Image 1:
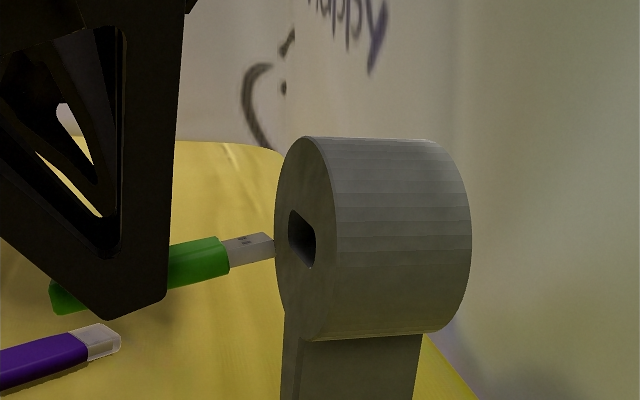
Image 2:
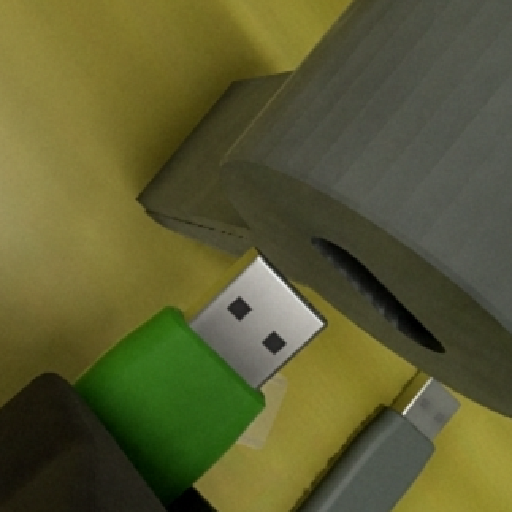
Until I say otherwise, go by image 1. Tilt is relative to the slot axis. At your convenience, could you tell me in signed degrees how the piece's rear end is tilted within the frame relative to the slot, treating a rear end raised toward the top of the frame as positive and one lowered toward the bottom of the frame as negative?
-12°
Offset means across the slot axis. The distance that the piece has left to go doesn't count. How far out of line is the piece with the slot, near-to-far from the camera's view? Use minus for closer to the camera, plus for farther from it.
+8.3 mm
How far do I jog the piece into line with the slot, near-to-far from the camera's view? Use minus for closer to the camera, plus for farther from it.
-8.3 mm
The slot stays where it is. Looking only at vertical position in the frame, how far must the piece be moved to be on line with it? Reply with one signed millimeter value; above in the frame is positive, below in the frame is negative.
+1.2 mm
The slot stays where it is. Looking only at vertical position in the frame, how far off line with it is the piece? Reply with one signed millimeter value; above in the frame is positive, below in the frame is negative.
-1.2 mm
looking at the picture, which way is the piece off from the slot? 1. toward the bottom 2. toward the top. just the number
1
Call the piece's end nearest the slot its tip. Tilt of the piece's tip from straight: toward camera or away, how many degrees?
Toward, 6°
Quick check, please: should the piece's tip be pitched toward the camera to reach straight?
No
